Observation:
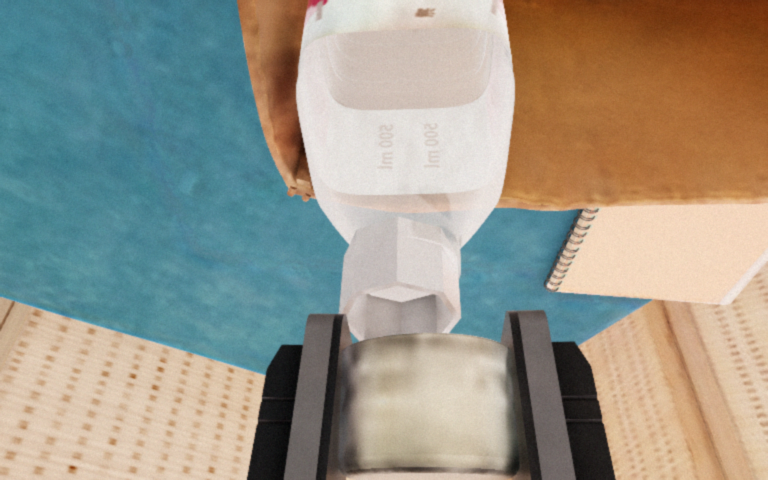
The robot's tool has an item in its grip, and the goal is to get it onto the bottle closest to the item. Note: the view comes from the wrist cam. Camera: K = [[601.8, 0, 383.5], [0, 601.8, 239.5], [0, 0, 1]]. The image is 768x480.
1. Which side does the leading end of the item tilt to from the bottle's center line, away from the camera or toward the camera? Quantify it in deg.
toward, 16°
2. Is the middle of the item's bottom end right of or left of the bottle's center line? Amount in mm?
right, 5.1 mm
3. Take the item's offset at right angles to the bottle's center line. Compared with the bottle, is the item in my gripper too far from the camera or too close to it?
It's too close to the camera.
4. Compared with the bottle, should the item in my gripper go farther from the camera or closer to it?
It should go farther from the camera.
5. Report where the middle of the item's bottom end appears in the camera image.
(425, 356)
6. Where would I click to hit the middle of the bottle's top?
(399, 318)
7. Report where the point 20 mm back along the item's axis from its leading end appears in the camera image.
(428, 470)
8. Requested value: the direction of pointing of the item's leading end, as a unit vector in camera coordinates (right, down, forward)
[0.01, -0.90, 0.43]
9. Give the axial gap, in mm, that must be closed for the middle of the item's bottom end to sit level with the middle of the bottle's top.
14.7 mm
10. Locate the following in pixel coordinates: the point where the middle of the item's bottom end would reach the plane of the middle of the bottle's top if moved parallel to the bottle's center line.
(423, 293)
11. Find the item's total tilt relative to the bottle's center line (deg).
16°
